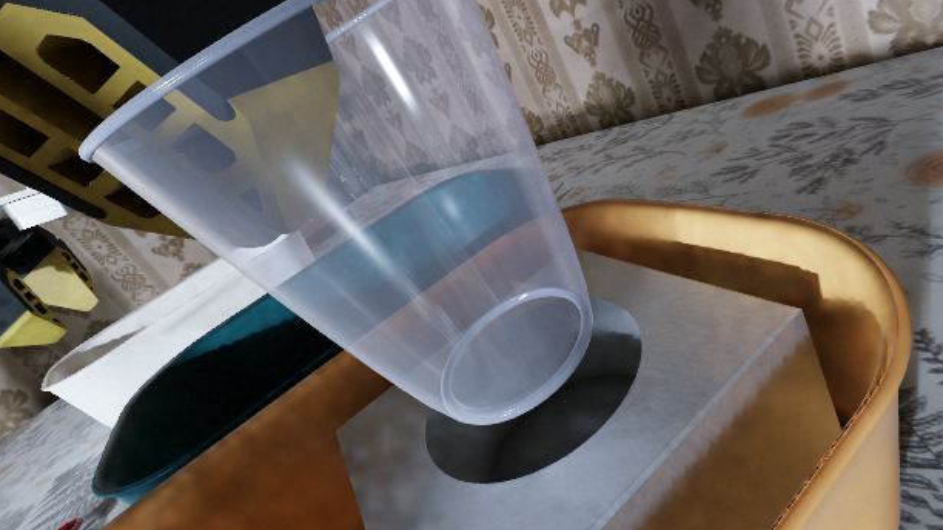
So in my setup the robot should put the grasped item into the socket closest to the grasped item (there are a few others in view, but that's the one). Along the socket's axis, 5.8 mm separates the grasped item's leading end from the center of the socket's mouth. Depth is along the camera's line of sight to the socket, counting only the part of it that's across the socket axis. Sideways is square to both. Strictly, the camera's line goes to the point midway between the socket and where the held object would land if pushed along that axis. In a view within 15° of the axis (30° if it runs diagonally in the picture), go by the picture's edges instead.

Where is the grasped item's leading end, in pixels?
[516, 351]

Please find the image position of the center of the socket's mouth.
[529, 374]

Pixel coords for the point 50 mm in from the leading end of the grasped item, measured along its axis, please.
[414, 215]

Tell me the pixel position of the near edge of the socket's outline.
[576, 449]

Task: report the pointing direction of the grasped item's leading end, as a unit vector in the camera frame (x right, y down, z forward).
[0.48, 0.77, 0.42]

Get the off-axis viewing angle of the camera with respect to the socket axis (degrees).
55 degrees

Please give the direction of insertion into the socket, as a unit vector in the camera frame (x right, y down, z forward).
[0.44, 0.82, 0.37]

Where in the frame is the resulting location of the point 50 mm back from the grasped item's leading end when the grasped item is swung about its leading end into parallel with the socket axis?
[425, 205]

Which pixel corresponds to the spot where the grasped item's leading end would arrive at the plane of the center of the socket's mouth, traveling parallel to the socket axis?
[525, 365]

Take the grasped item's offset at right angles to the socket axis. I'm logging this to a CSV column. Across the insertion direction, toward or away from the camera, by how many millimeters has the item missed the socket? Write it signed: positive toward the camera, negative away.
-4.6

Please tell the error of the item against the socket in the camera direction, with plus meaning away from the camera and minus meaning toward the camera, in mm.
+4.6 mm

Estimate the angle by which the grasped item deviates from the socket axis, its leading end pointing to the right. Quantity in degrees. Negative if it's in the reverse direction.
4

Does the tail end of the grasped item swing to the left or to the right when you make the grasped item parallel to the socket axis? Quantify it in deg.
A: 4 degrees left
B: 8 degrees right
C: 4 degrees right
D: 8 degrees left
C

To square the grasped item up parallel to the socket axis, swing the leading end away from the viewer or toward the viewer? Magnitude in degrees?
Toward, 3 degrees

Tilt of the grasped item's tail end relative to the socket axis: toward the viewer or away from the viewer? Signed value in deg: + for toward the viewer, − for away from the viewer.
3
